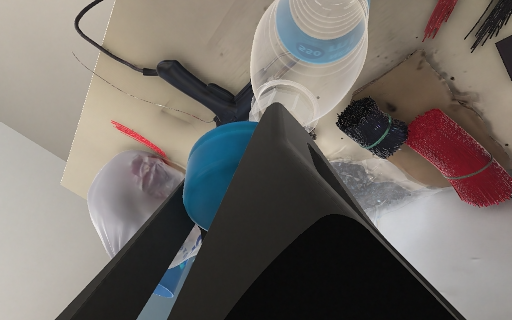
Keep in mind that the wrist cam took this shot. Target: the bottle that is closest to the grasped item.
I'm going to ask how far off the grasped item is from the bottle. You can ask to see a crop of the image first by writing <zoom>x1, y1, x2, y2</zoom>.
<zoom>130, 0, 410, 280</zoom>
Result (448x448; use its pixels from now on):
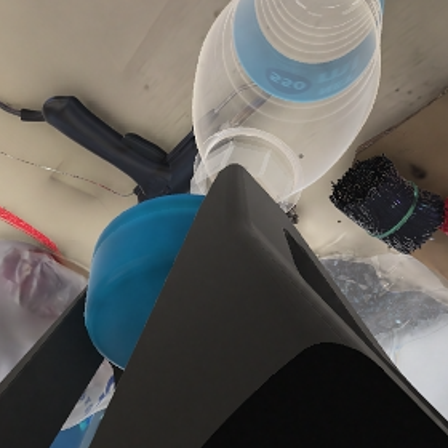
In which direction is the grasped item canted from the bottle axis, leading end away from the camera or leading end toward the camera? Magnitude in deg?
10° away
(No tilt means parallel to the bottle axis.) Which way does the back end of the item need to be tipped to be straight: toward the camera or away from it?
The back end needs to be tipped away from the camera.
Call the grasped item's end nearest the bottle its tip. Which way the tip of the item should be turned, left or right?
It should be turned to the right.
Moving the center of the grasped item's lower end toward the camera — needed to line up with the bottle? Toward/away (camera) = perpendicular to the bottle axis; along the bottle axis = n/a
no
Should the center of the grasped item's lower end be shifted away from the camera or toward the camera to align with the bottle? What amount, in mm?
17 mm away
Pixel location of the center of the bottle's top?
(235, 207)
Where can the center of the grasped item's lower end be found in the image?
(184, 267)
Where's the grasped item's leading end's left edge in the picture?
(93, 251)
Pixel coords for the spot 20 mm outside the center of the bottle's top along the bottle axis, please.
(214, 262)
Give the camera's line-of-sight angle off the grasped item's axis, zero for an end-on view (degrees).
44
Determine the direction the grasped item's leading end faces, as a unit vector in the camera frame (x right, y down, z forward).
[-0.06, -0.68, 0.73]
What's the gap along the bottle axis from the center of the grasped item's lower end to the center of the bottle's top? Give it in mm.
38 mm
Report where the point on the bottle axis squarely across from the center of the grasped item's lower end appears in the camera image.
(191, 322)
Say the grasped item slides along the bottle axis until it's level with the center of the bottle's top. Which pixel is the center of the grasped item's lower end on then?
(236, 151)
